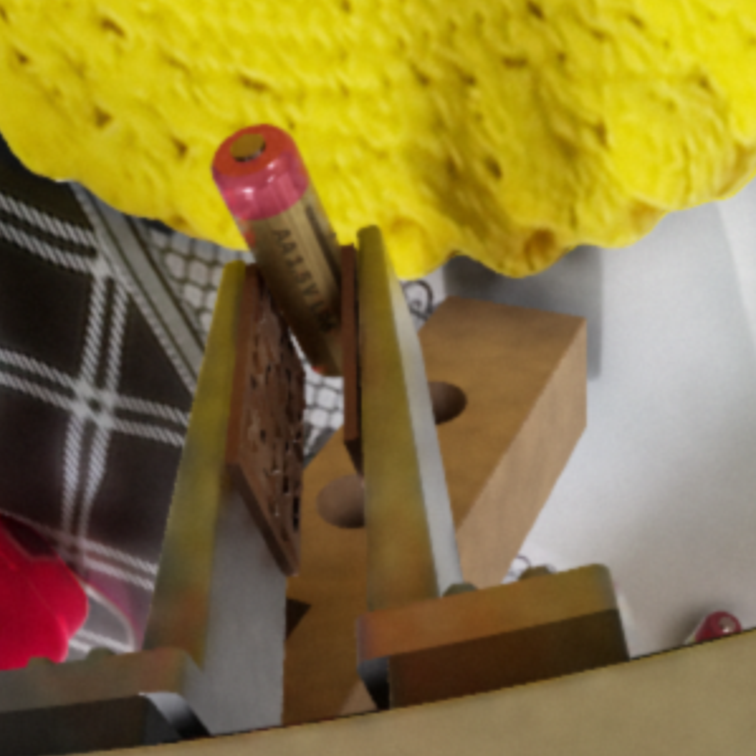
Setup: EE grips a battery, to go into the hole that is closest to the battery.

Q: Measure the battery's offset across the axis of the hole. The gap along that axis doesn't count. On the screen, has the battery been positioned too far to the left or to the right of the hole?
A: It has been positioned too far to the right.
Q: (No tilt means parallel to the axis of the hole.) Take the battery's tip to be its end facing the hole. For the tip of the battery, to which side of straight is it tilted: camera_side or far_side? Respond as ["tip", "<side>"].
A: ["tip", "far_side"]
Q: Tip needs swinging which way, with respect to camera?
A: Toward the camera.
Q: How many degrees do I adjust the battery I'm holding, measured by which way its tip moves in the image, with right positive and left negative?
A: -12°
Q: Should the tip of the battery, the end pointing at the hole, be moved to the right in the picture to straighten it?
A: No
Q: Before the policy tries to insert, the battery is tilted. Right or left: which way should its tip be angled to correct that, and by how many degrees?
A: Left, 12 degrees
